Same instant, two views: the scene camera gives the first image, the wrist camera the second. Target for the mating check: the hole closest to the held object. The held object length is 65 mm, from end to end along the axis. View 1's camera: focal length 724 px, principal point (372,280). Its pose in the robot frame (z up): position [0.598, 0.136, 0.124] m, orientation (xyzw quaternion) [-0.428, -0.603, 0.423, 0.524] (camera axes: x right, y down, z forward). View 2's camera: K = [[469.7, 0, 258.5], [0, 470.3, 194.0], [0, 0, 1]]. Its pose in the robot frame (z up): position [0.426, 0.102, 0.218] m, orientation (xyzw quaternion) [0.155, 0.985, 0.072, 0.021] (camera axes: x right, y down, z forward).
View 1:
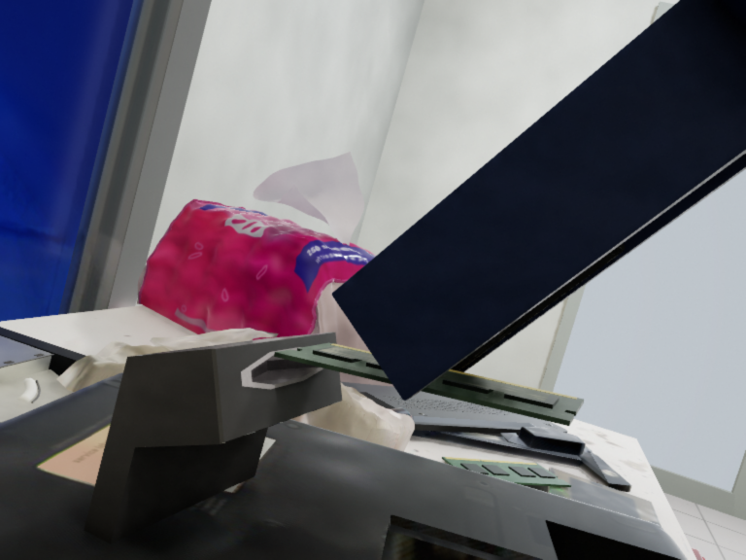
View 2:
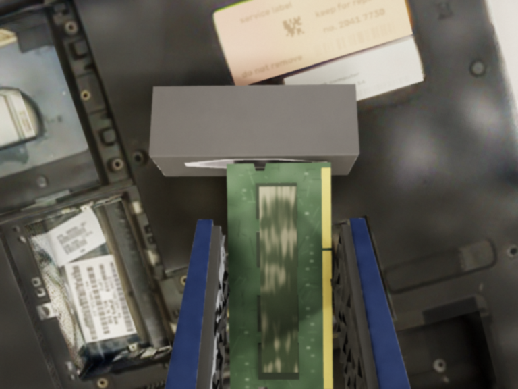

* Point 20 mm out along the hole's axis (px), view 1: (367,360)
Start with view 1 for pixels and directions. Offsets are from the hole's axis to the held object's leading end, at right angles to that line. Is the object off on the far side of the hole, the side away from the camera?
Yes
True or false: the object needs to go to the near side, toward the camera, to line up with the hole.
True
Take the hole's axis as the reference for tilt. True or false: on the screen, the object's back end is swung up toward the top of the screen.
False
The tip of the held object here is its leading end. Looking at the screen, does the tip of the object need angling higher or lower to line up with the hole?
Lower
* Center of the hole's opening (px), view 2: (255,163)
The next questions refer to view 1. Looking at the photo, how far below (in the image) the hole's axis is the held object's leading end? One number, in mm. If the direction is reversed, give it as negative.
-4
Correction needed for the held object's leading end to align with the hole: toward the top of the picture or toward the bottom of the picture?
Down
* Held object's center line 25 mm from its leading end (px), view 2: (279,252)
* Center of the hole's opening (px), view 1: (288,366)
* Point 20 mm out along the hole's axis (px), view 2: (255,232)
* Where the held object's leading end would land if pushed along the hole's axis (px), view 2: (278,159)
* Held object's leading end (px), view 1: (303,349)
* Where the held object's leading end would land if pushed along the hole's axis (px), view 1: (299,349)
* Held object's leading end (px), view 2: (278,163)
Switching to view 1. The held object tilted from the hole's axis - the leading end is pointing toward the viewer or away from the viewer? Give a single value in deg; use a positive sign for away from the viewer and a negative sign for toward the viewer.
-1
